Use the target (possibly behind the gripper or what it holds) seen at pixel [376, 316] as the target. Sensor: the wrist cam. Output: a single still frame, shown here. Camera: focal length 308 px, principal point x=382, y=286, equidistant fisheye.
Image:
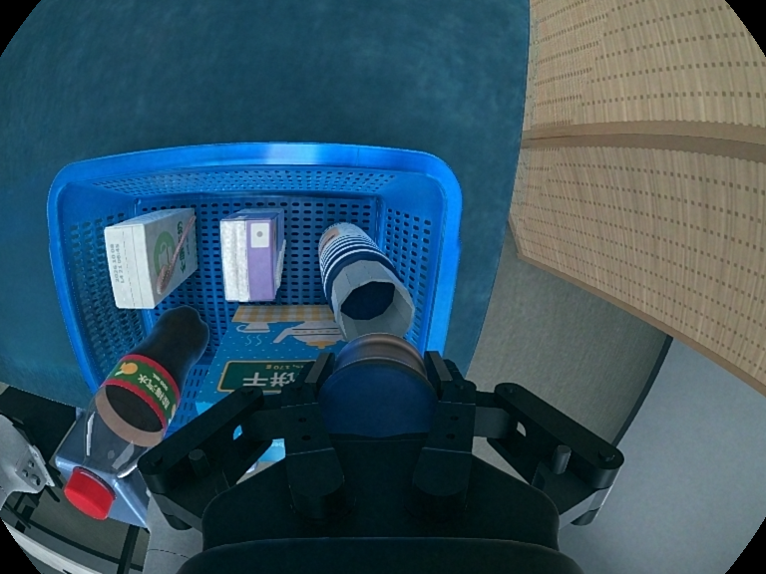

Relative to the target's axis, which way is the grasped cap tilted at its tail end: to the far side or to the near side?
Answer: near side
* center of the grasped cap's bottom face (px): x=379, y=376
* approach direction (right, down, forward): [-0.22, -0.33, 0.92]

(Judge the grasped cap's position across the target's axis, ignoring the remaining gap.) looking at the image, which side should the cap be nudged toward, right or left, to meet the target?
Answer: right

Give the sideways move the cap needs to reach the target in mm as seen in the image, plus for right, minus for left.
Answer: +10.0 mm
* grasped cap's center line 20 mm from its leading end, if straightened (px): x=389, y=401

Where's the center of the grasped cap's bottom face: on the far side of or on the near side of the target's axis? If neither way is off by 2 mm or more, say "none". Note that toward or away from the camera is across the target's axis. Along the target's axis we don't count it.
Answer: far side
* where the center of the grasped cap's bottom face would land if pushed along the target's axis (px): x=374, y=360
